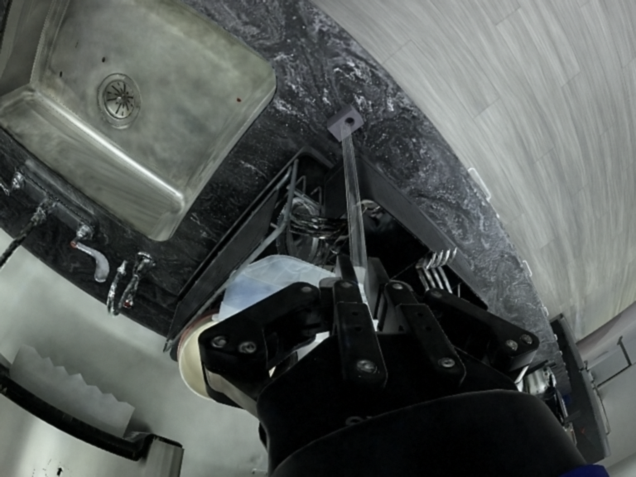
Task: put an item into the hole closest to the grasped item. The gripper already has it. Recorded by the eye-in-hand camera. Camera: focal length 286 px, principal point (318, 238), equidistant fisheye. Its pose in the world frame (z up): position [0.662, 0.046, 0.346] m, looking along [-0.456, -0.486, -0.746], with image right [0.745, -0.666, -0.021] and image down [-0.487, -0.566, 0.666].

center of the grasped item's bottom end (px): (345, 125)
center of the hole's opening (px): (349, 122)
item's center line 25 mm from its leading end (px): (346, 136)
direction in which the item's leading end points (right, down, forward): [0.03, -0.75, 0.66]
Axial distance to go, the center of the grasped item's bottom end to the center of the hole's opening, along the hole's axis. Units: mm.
Unclear from this far: probably 0 to 30 mm. A closer look would settle it.
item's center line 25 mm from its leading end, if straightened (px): (346, 133)
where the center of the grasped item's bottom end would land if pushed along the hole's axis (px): (344, 122)
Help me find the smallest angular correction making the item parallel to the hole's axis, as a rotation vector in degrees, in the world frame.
[-5, 5, 0]
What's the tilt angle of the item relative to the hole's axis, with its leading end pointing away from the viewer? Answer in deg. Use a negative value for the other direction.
-6
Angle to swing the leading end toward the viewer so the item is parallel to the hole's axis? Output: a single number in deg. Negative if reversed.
-6
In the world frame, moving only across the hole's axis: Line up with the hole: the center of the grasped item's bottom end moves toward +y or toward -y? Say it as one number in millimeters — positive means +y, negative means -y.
-3.9
